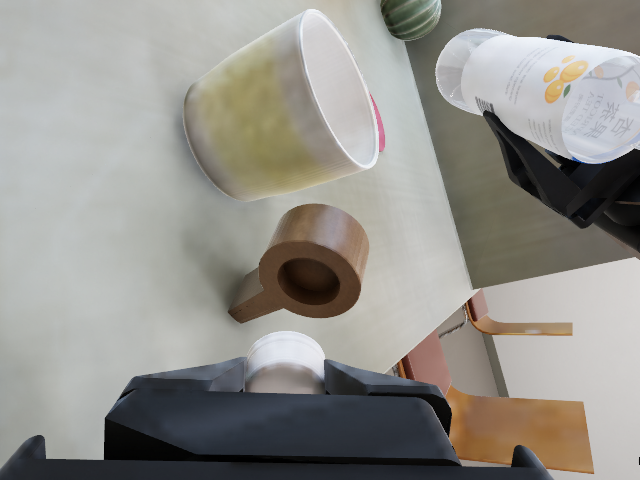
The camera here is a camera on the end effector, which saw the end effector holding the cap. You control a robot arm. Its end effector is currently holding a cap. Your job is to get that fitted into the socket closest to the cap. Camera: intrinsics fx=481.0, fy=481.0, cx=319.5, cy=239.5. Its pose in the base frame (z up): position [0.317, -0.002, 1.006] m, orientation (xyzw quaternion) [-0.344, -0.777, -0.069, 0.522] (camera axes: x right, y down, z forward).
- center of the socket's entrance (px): [308, 282]
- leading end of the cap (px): [286, 362]
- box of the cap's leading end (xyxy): [246, 330, 325, 393]
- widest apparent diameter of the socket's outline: 64 px
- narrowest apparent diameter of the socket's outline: 45 px
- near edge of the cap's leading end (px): [294, 331]
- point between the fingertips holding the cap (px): [284, 374]
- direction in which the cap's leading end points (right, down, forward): [-0.05, -0.43, 0.90]
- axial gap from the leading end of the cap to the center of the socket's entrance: 56 mm
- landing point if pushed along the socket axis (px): [316, 269]
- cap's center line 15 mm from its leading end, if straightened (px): [275, 395]
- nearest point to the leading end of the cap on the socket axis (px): [277, 375]
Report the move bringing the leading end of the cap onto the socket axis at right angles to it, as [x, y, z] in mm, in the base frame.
[-0.1, 6.2, -8.2]
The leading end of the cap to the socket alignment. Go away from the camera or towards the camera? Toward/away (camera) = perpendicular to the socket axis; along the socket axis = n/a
away
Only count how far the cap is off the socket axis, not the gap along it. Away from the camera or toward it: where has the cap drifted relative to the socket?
Toward it
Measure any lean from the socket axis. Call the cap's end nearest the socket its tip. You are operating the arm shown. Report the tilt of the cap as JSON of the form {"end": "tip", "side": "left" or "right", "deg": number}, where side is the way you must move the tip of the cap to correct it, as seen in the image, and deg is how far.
{"end": "tip", "side": "right", "deg": 11}
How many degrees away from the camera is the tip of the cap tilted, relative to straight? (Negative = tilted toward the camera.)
17°
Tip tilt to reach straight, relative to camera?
17° toward the camera.
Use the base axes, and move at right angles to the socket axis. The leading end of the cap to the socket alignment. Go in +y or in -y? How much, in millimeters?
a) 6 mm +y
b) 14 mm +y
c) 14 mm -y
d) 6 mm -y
a
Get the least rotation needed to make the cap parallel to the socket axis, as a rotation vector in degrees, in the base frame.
[0, 19, 5]
